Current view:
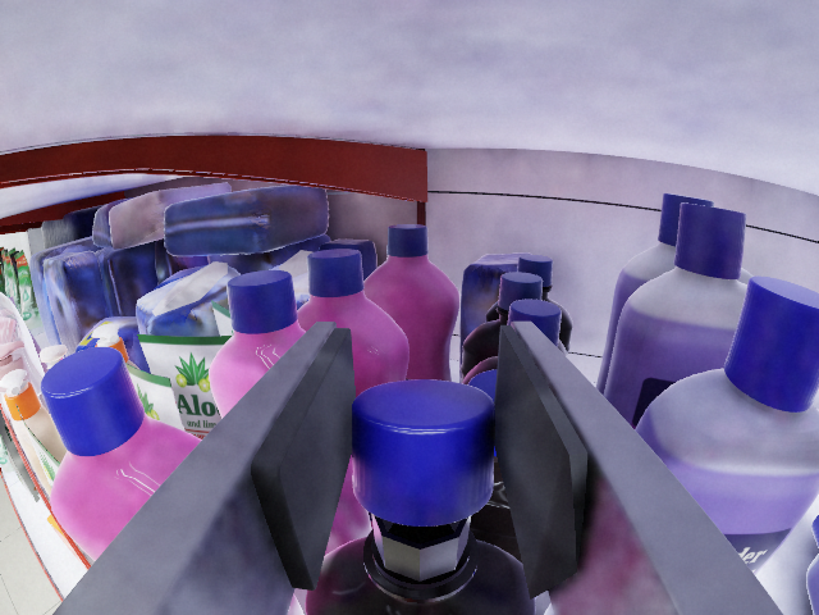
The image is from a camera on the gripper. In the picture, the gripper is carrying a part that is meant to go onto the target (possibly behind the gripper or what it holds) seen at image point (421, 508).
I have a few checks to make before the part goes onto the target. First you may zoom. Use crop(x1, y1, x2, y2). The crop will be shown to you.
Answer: crop(300, 325, 590, 615)
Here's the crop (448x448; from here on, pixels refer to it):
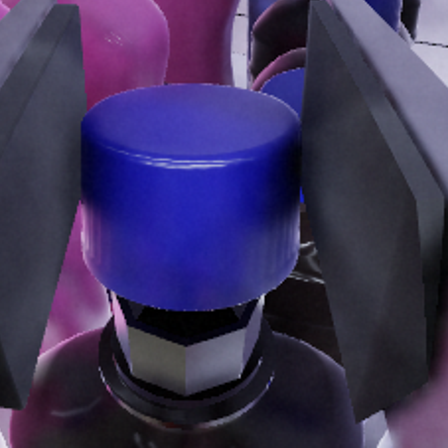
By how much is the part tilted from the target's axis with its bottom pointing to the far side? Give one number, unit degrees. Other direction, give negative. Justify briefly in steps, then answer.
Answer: If it were straight, the part would be seen about 44° from end-on
It's seen about 57° from end-on
Its rear end leans 57 - 44 = 13° to the far side, so its bottom points to the near side
So: -13
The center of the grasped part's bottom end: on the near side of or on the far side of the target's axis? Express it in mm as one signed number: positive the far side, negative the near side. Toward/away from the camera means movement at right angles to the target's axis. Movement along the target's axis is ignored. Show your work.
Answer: Bottom at (190, 245), target at (188, 283)
Gap along the axis ≈ 11.5 mm
Pushed straight on, it lands at (189, 298)
Its miss has a component of 15.2 px to the near side
Scale that way ≈ 5.06 px/mm
Offset = 15.2 / 5.06 = 3.0 mm
So: -3.0
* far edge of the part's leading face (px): (190, 196)
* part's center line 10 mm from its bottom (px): (191, 180)
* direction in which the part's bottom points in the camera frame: [0.01, 0.99, 0.12]
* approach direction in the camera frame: [0.01, 0.94, 0.34]
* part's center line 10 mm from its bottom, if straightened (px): (191, 190)
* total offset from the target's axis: 3.0 mm
